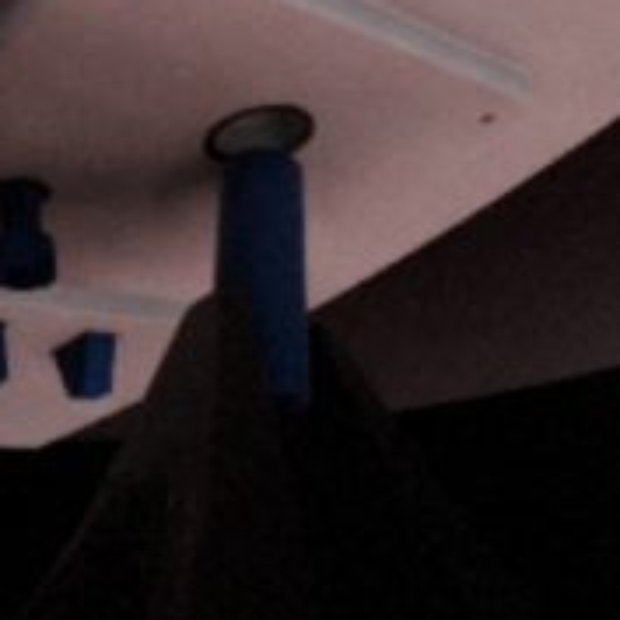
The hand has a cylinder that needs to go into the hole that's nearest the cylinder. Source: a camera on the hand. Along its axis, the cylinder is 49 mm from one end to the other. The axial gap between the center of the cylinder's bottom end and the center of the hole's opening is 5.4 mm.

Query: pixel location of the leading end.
(261,172)
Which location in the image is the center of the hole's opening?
(259,136)
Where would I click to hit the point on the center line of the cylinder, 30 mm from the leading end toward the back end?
(259,309)
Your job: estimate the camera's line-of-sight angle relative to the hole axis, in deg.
59.6°
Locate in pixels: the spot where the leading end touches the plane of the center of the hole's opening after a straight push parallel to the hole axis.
(255,148)
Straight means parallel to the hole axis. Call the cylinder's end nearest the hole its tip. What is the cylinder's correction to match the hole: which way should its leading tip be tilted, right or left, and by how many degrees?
Left, 11.0 degrees
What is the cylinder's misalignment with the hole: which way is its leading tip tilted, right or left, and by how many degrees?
Right, 11.0 degrees
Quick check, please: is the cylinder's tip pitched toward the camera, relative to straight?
No
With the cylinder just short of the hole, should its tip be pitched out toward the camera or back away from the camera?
Out toward the camera
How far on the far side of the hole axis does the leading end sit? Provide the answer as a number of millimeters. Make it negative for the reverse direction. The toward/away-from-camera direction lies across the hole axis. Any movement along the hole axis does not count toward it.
4.2
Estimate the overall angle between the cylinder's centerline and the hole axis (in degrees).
15.4°
